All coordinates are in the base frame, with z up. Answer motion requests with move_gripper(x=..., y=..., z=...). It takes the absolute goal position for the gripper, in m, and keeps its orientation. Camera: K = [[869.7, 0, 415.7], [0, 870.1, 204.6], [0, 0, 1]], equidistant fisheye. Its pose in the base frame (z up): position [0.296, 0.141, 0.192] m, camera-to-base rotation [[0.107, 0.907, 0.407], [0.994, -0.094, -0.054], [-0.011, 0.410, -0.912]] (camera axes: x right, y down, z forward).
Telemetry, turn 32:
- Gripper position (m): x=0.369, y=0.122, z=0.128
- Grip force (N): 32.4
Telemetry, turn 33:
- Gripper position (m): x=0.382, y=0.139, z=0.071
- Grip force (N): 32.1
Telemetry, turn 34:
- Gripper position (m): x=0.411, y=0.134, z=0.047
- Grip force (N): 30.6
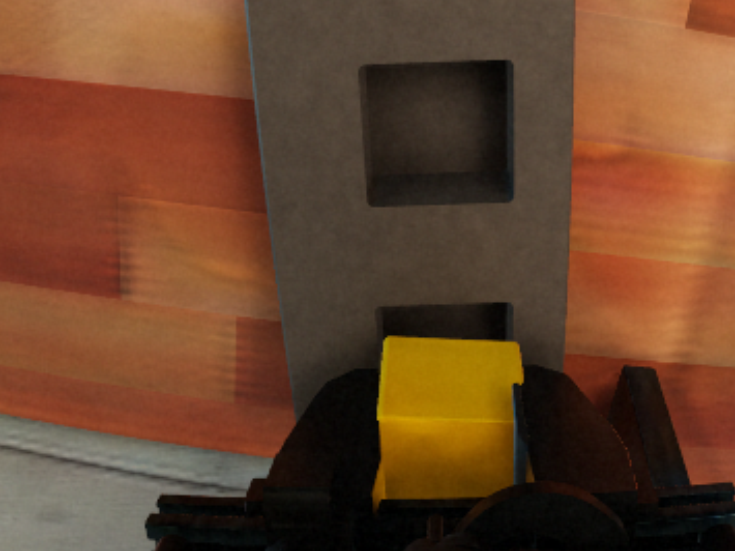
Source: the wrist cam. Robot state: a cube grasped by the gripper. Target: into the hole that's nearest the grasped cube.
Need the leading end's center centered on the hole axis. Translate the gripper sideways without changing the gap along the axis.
move_gripper(x=0.407, y=0.134, z=0.047)

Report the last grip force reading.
30.6 N
